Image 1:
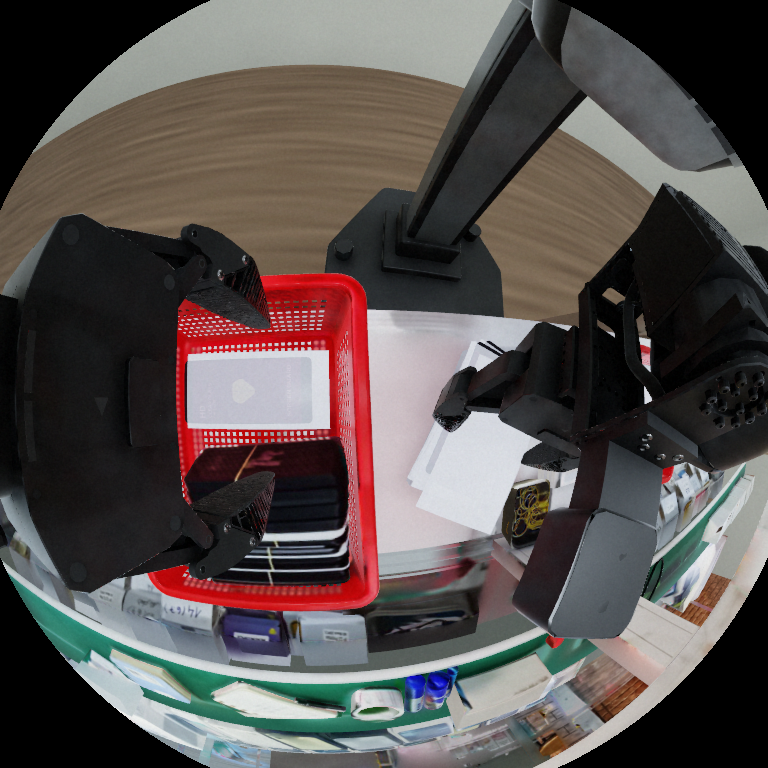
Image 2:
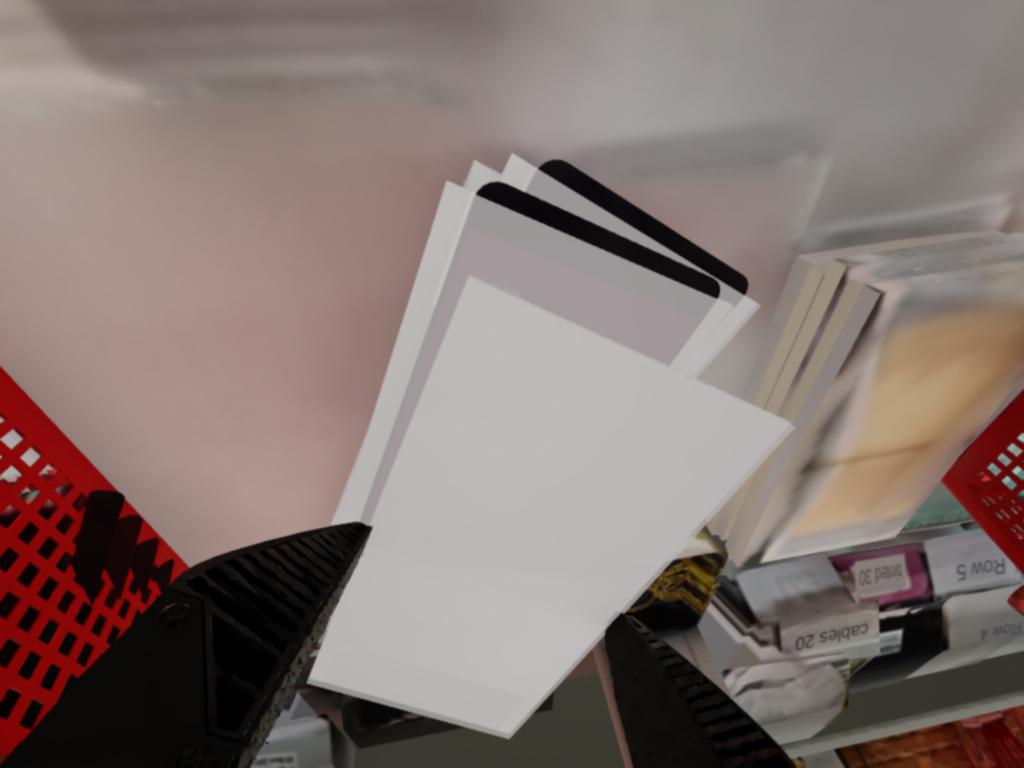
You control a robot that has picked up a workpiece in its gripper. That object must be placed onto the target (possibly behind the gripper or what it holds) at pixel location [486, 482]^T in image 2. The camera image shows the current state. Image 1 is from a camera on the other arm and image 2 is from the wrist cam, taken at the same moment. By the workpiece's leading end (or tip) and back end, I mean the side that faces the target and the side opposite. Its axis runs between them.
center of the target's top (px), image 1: [476, 427]
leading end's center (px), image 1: [487, 444]
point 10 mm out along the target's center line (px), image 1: [481, 428]
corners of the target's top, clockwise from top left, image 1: [472, 340], [529, 374], [476, 508], [410, 486]
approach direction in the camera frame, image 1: [-0.17, 0.05, 0.98]
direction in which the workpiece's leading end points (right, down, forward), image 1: [0.02, 0.21, 0.98]
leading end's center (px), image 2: [495, 578]
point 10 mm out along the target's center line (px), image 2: [489, 505]
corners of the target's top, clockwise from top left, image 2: [445, 180], [738, 307], [504, 613], [312, 604]
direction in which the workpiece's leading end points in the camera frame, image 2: [0.04, -0.45, 0.89]
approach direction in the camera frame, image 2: [-0.16, -0.58, 0.80]
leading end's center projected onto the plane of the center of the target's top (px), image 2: [487, 510]
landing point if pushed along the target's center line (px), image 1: [476, 441]

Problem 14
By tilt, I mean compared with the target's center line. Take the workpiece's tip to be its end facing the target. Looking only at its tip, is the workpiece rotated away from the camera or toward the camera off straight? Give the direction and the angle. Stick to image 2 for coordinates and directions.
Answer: Away from the camera, 10°

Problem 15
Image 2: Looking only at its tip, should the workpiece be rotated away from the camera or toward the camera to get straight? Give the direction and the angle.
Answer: Toward the camera, 10°

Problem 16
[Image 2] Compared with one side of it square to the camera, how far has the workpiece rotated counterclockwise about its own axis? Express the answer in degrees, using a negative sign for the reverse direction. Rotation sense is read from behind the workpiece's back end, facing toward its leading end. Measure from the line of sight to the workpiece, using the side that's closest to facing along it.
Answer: -20

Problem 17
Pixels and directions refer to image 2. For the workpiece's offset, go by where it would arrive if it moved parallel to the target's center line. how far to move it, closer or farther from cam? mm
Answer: closer, 15.8 mm

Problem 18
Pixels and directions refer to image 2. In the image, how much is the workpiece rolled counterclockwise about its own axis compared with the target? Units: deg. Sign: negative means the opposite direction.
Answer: -1

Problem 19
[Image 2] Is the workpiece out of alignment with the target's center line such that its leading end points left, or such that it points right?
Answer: right
